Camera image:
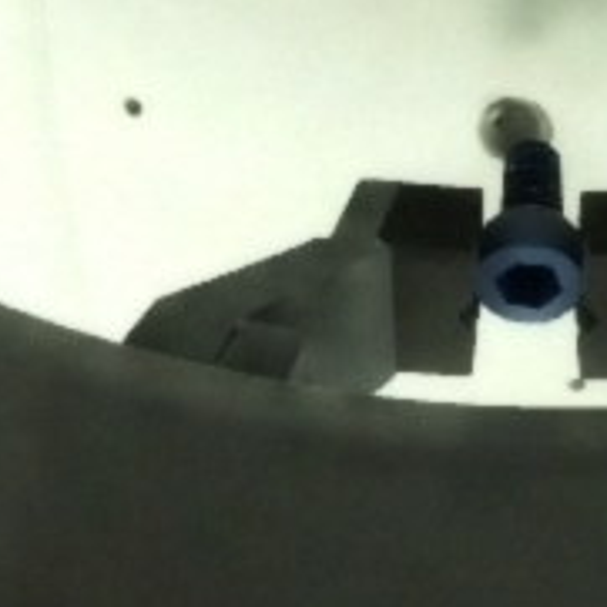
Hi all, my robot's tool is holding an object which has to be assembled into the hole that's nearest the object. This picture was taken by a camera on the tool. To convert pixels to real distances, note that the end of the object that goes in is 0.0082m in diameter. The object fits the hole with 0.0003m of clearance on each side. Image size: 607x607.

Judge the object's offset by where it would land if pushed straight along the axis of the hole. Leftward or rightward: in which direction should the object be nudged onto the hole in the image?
Leftward
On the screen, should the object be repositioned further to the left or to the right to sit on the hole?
It should be repositioned further to the left.
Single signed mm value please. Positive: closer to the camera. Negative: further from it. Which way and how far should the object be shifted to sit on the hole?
-4.1
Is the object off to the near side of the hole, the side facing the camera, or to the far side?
near
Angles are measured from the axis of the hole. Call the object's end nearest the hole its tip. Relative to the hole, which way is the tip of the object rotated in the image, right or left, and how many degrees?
Right, 5 degrees
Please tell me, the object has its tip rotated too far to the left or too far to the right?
Too far to the right.
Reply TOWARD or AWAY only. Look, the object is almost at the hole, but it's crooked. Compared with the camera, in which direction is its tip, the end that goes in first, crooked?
TOWARD
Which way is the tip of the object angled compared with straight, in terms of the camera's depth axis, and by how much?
Toward the camera, 3°
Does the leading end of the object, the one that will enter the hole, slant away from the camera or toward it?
toward
